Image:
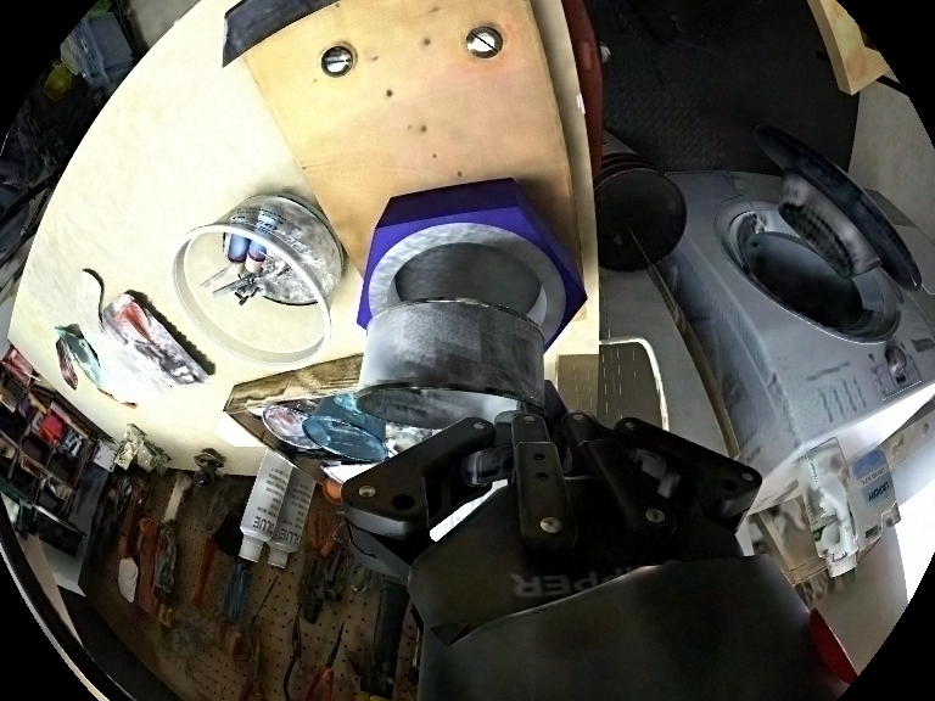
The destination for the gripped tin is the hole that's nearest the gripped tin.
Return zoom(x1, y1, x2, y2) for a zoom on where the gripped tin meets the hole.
zoom(300, 200, 630, 530)
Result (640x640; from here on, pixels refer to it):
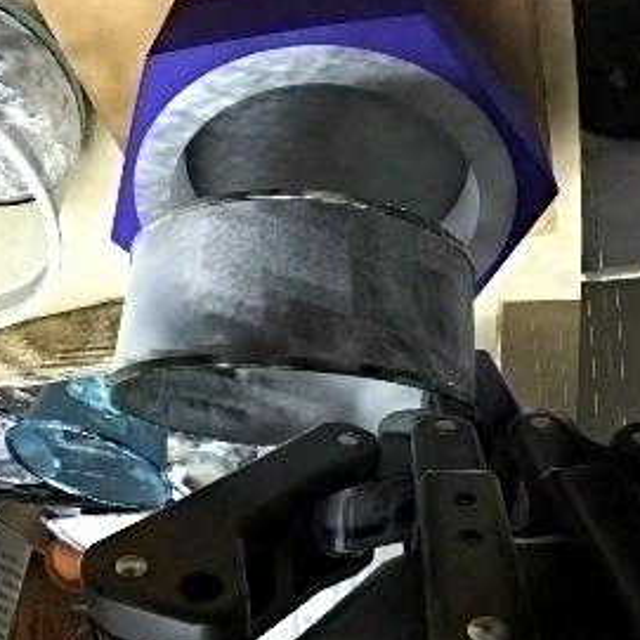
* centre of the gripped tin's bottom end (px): [302, 276]
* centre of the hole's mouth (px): [323, 215]
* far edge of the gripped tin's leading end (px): [300, 333]
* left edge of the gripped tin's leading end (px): [134, 265]
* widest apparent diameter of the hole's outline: 309 px
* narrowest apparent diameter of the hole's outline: 229 px
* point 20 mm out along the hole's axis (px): [321, 268]
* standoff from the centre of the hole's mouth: 27.1 mm
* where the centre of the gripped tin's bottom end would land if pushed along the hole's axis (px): [308, 203]

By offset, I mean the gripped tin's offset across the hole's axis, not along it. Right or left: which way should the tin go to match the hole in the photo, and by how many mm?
Right, 4.5 mm

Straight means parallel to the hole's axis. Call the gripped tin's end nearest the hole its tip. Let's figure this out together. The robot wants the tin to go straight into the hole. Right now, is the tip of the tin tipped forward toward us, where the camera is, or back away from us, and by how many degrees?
Forward toward us, 18 degrees.

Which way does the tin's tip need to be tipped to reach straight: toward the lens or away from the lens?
Away from the lens, by 18°.

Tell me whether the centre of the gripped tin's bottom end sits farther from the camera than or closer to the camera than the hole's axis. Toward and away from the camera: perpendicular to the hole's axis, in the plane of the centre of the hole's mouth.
closer
